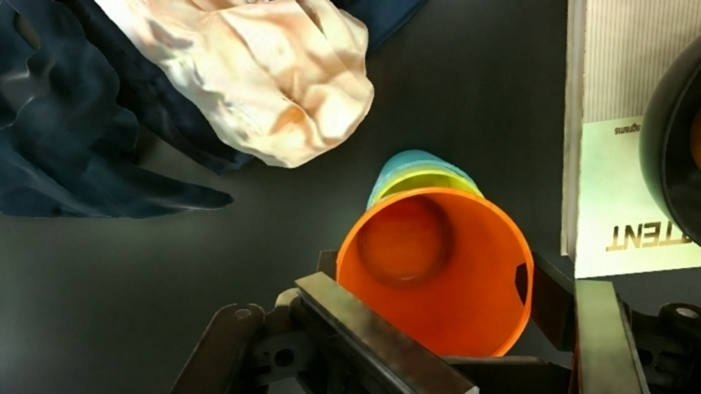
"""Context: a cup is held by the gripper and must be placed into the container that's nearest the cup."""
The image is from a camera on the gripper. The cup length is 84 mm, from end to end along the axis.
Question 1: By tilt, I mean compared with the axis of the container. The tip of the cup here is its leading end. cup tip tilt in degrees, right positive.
-6

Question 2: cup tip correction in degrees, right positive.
6

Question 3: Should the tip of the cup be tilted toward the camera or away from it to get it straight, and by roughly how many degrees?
Toward the camera, 11°

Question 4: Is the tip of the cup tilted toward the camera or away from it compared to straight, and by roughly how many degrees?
Away from the camera, 11°
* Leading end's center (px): (404, 239)
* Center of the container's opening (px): (428, 231)
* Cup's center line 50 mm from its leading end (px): (418, 263)
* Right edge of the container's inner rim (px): (488, 216)
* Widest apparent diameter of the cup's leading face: 88 px
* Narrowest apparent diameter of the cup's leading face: 85 px
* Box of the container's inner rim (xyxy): [368, 174, 488, 283]
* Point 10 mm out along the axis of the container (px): (430, 238)
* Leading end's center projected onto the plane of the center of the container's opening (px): (402, 231)
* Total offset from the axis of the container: 15 mm
